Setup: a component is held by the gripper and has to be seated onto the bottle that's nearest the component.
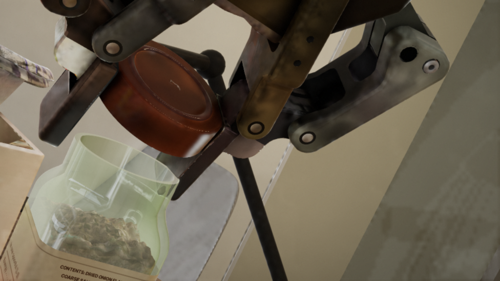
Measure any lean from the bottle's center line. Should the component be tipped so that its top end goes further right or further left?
left
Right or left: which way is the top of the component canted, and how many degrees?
Right, 13.8 degrees
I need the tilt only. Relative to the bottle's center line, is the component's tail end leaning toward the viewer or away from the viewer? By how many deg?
19.8 degrees toward
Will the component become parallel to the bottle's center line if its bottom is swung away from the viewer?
No
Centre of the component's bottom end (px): [150, 106]
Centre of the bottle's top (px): [127, 157]
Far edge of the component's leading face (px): [166, 83]
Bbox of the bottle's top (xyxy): [75, 132, 179, 184]
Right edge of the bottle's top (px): [180, 181]
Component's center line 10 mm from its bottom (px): [167, 86]
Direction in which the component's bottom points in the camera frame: [-0.63, 0.66, 0.41]
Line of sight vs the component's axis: 62.5 degrees
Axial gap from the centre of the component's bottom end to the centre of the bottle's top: 19 mm
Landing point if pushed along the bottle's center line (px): [126, 157]
